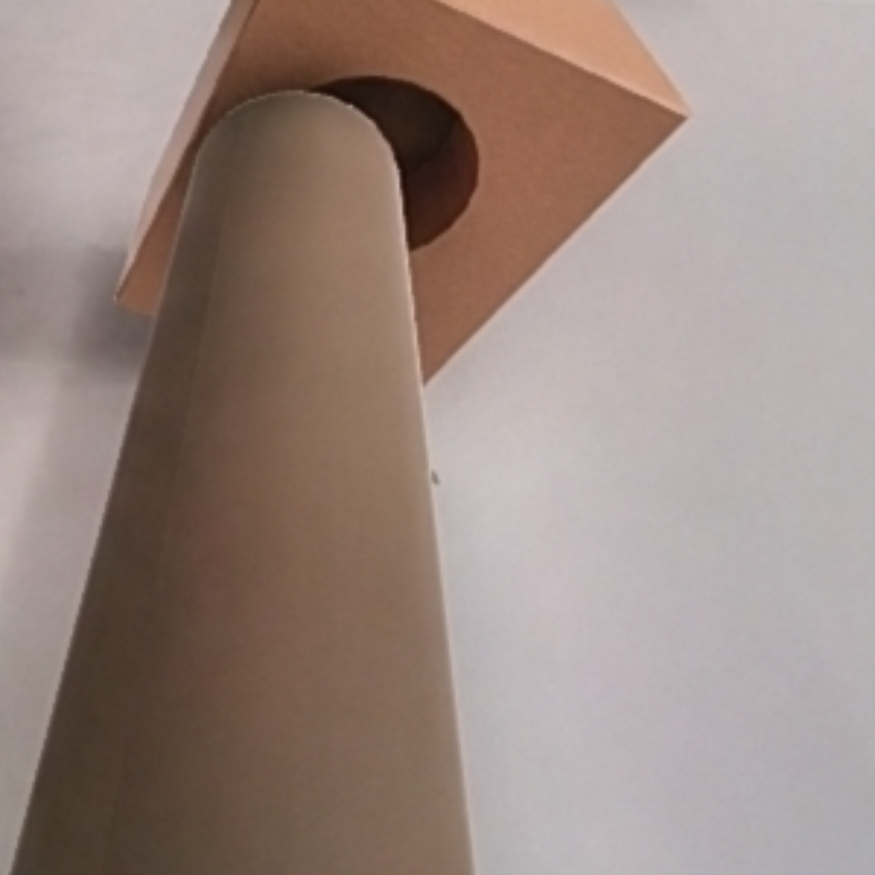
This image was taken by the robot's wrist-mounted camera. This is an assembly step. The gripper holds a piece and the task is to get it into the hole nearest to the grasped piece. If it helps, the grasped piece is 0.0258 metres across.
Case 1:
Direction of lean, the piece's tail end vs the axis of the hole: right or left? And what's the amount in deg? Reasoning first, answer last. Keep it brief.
Leading end at (294, 172)
50 mm back along its center line: (268, 522)
If it were straight, that would be at (275, 527)
The difference has a component of 6.0 px left
At about 12.48 px/mm, that's 6.0 / 12.48 = 0.5 mm
Its tail end leans asin(0.5 / 50) = 1° that way, so its leading end points right
Answer: 1 degree left
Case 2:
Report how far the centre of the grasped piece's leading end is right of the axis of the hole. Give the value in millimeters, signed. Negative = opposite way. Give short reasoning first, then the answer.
Leading end at (294, 172), hole at (361, 177)
Gap along the axis ≈ 0.5 mm
Pushed straight in, it lands at (295, 170)
Its miss has a component of 66.6 px left
Scale that way ≈ 7.71 px/mm
Offset = 66.6 / 7.71 = 8.6 mm
Answer: -8.6
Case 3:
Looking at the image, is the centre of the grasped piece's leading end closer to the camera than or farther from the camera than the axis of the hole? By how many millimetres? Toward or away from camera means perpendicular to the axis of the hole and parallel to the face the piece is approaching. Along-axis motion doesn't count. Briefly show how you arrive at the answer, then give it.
Leading end at (294, 172), hole at (361, 177)
Gap along the axis ≈ 0.5 mm
Pushed straight in, it lands at (295, 170)
Its miss has a component of 8.6 px closer to the camera
Scale that way ≈ 6.27 px/mm
Offset = 8.6 / 6.27 = 1.4 mm
Answer: 1.4 mm closer
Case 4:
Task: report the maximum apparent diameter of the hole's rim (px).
231
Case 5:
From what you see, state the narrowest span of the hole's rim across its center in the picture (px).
185
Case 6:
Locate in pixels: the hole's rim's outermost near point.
(364, 75)
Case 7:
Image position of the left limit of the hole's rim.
(249, 179)
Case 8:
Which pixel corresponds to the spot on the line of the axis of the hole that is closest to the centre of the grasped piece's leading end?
(361, 179)
